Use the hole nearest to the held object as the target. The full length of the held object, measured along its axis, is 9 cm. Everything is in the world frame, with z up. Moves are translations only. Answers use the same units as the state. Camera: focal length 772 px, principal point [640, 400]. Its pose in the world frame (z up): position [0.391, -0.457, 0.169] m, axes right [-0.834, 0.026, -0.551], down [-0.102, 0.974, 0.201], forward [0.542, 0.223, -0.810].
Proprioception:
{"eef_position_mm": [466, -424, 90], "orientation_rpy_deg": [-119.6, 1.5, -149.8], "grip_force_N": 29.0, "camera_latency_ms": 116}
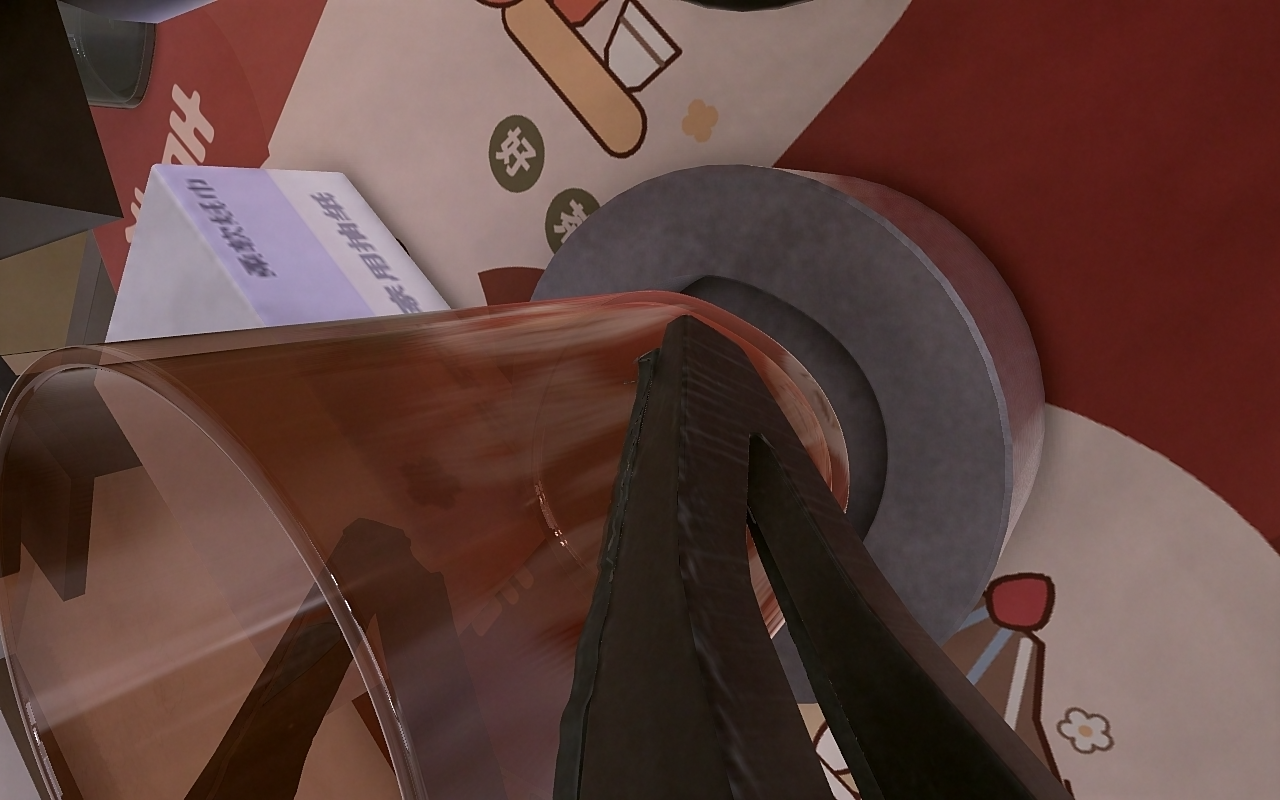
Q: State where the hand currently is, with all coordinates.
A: [466, -424, 90]
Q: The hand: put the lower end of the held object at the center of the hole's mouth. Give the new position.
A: [465, -424, 77]
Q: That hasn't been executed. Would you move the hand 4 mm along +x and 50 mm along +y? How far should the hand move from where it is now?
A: [4, 50, 0]
